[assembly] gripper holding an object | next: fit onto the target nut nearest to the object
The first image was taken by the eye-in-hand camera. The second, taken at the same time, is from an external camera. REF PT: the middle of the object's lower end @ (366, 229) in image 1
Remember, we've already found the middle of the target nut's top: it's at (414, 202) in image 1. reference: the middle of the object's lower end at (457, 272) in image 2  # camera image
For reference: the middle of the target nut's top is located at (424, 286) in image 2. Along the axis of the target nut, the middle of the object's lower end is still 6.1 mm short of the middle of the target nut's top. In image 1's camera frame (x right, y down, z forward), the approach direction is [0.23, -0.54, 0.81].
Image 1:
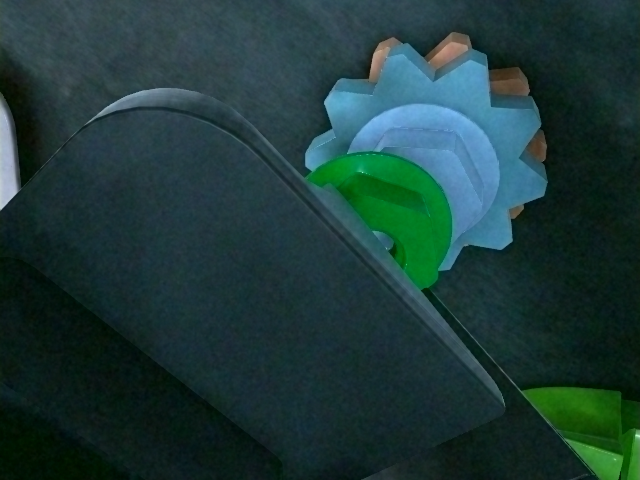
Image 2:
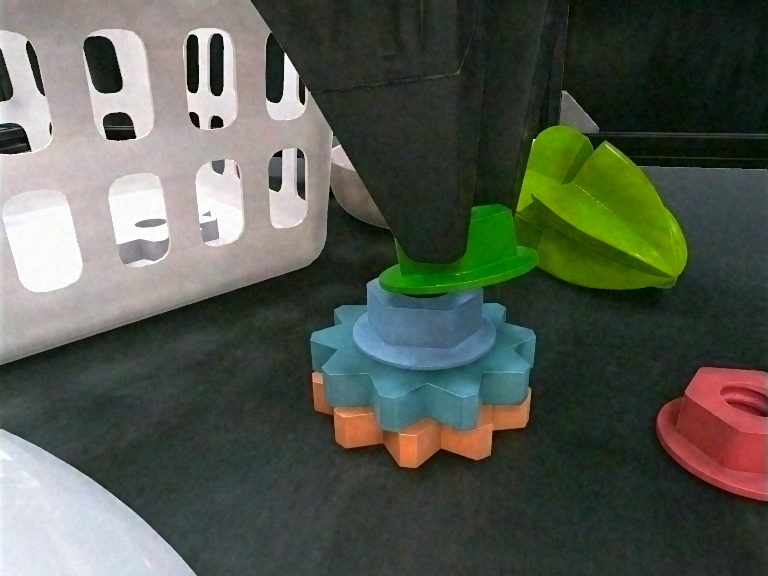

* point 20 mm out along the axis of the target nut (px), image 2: (425, 201)
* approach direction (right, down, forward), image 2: [0.02, 0.91, 0.40]
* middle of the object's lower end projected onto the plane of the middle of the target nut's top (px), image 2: (456, 298)
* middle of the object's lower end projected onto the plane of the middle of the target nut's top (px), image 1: (371, 215)
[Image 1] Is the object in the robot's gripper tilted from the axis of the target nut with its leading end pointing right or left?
left
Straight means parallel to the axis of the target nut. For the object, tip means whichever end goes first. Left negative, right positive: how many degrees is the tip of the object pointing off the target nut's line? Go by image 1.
-11.7°
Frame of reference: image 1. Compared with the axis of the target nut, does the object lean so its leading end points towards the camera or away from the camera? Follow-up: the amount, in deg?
away, 7.4°
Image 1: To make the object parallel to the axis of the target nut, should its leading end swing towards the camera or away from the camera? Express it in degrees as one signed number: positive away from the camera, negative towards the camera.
-7.4
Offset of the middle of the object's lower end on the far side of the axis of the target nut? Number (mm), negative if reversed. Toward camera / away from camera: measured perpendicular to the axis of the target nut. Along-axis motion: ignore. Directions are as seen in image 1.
5.4
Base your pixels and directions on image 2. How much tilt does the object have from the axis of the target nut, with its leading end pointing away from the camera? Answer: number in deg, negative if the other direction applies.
-9.5
